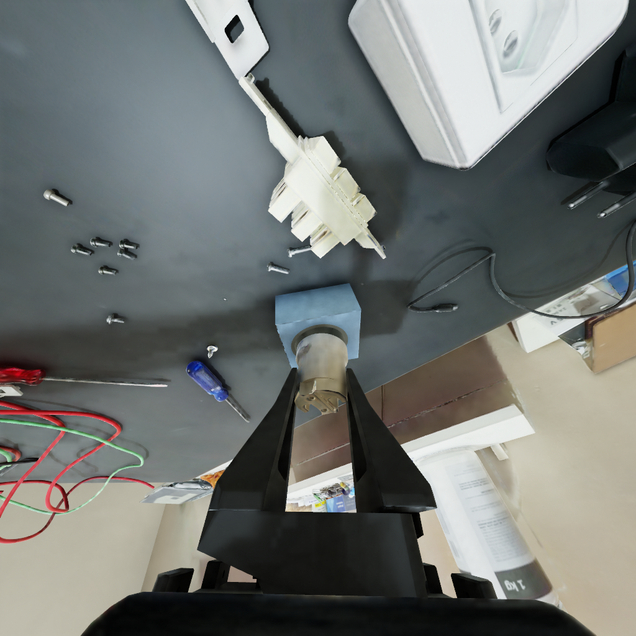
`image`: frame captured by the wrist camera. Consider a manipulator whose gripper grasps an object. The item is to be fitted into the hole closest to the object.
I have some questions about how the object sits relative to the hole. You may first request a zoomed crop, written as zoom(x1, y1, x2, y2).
zoom(250, 300, 380, 430)
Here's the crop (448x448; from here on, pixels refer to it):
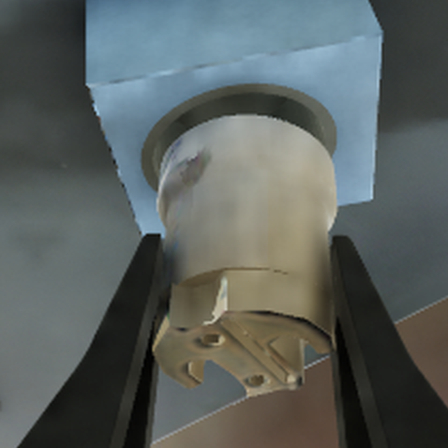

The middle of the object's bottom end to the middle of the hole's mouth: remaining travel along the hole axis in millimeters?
7 mm

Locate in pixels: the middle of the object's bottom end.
(247, 175)

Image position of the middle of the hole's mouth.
(240, 154)

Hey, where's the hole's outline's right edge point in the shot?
(326, 137)

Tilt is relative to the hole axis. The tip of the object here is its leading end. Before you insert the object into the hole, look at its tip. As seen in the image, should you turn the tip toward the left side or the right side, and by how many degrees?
The left side, 8.8 degrees

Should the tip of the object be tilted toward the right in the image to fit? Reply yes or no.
no

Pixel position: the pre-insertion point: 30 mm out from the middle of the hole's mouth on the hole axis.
(261, 265)

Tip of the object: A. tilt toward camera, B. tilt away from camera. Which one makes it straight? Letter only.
A

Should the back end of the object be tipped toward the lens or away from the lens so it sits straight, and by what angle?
Away from the lens, 4.6°

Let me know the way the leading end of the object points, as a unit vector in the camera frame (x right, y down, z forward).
[0.02, -0.65, 0.76]

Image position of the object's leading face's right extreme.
(335, 167)

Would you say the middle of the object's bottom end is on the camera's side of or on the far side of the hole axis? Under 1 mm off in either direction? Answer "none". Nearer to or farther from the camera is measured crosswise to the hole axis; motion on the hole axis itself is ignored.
none

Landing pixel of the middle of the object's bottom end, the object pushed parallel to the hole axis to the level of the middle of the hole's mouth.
(242, 153)

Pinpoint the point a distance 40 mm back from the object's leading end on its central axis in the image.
(246, 335)

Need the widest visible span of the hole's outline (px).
174 px

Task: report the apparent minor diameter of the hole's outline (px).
110 px
